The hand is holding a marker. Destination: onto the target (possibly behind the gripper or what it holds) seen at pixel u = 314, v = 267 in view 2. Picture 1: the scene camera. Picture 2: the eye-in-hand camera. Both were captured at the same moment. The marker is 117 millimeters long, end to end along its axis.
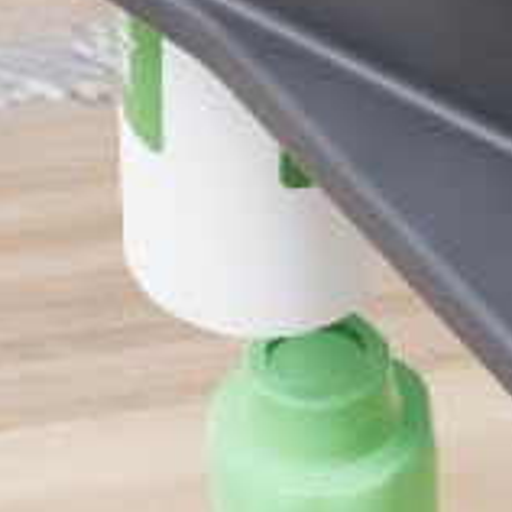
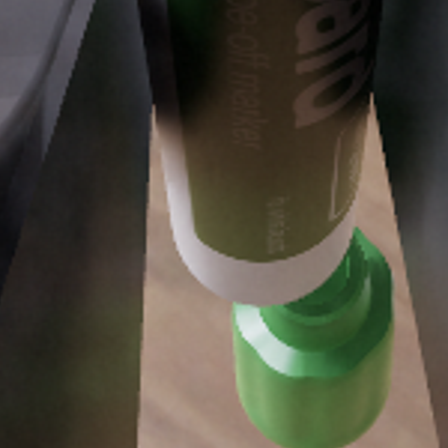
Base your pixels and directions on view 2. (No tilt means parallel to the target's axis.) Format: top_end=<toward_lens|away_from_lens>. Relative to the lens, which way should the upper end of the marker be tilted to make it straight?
top_end=away_from_lens

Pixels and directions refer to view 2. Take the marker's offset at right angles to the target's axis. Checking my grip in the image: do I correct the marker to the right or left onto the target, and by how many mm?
Right, 4.7 mm

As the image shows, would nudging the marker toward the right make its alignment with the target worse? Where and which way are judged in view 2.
No

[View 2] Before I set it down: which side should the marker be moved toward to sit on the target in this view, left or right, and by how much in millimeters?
Right, 4.7 millimeters
